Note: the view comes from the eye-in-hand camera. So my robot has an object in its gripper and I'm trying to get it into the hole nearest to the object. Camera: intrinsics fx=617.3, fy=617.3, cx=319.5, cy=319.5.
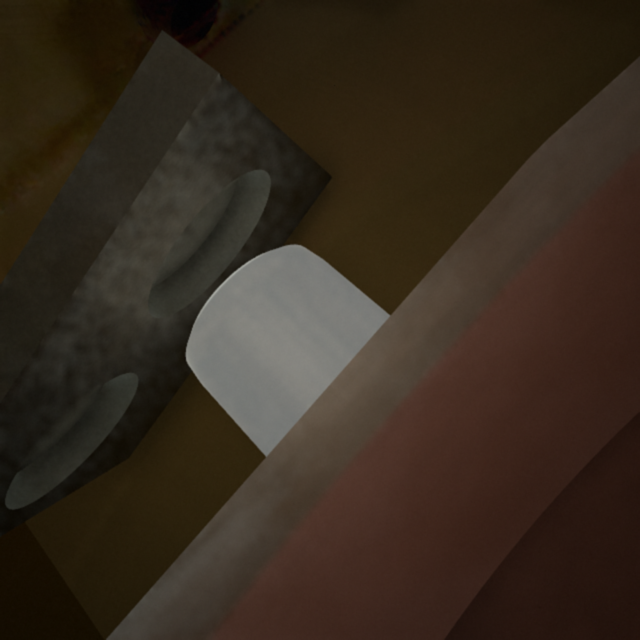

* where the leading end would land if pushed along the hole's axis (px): (205, 271)
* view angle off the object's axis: 67 deg
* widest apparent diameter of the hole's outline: 184 px
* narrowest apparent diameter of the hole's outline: 57 px
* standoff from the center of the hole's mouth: 15 mm
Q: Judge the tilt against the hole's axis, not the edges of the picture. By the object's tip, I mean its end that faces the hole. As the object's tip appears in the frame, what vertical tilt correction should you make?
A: Tip tilted down
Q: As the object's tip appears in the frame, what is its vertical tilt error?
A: Tip tilted up
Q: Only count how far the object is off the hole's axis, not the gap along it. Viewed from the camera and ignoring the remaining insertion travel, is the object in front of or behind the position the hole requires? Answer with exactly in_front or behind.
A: behind
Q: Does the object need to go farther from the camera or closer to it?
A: Closer to the camera, by 10 mm.
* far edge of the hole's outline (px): (230, 262)
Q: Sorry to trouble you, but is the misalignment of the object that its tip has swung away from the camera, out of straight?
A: Yes
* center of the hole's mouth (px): (212, 246)
